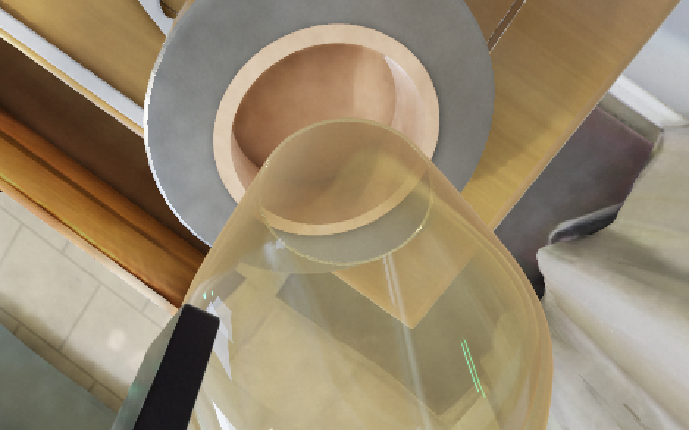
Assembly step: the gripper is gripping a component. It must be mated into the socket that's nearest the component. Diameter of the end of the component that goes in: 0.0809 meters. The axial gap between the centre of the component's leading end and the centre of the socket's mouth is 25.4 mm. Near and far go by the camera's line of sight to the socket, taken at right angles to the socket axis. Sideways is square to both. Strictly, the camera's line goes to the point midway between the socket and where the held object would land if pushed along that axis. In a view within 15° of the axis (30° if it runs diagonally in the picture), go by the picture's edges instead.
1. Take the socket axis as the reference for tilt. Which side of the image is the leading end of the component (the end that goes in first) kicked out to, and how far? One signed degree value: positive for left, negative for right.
-11°
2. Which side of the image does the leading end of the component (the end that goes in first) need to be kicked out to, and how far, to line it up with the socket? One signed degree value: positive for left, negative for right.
11°
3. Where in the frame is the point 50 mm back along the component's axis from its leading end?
(351, 293)
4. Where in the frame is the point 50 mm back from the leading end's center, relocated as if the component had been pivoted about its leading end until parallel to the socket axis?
(386, 291)
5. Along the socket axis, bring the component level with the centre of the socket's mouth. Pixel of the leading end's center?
(331, 167)
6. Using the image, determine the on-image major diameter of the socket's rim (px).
200 px
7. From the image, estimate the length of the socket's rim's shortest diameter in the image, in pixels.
175 px
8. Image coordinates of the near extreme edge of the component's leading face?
(311, 122)
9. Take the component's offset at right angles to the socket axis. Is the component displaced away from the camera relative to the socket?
Yes
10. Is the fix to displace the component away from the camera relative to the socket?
No
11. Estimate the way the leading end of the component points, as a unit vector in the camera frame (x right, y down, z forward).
[0.01, -0.55, 0.84]
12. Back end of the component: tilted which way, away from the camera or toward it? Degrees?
Toward the camera, 5°
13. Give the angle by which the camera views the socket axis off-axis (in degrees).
29°
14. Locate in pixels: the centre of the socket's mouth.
(331, 145)
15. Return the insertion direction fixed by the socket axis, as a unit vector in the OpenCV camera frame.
[-0.20, -0.54, 0.82]
